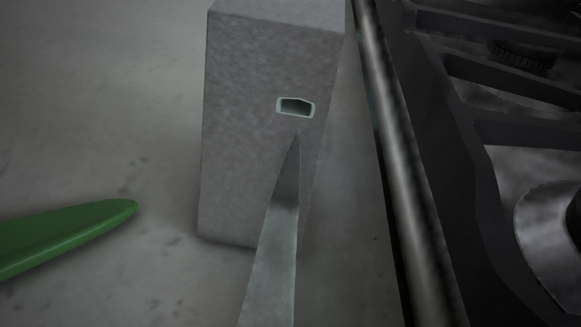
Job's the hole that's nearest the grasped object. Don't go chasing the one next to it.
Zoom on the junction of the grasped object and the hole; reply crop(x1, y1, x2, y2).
crop(200, 10, 370, 180)
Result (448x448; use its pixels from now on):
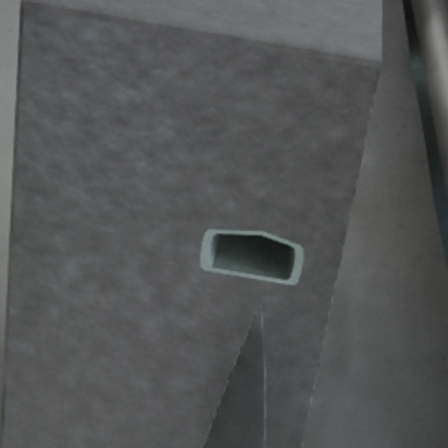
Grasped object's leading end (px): [259, 307]
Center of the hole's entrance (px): [252, 254]
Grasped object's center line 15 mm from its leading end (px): [244, 403]
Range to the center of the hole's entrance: 13.8 cm
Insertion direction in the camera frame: [0.09, -0.55, 0.83]
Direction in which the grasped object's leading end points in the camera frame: [0.09, -0.57, 0.82]
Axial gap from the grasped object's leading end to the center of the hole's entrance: 21.5 mm
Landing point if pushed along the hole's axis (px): [276, 205]
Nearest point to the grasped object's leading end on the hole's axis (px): [232, 360]

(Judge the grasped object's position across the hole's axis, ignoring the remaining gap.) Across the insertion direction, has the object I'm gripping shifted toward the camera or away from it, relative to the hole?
It has shifted toward the camera.

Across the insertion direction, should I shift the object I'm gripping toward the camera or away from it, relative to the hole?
I should shift it away from the camera.

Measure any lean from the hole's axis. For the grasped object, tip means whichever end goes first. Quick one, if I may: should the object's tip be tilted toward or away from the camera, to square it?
Away

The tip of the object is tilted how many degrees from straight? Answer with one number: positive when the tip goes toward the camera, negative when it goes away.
+2°
